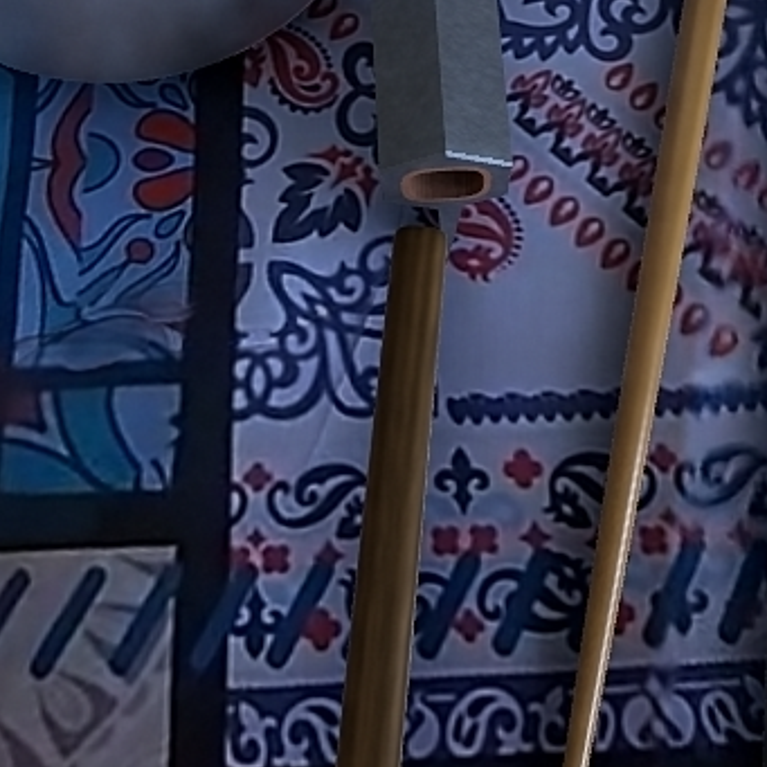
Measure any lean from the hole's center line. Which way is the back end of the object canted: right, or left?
It's canted left.
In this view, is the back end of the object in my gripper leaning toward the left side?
Yes
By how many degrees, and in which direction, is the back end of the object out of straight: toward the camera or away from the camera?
4.4°, toward the camera
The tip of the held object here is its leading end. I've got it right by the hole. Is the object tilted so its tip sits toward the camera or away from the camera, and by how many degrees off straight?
Tip away from the camera, 4.4°
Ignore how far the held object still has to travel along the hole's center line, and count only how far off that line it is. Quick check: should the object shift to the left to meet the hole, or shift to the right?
It should shift to the right.
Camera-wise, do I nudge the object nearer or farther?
nearer
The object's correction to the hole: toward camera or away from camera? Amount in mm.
Toward camera, 8 mm.
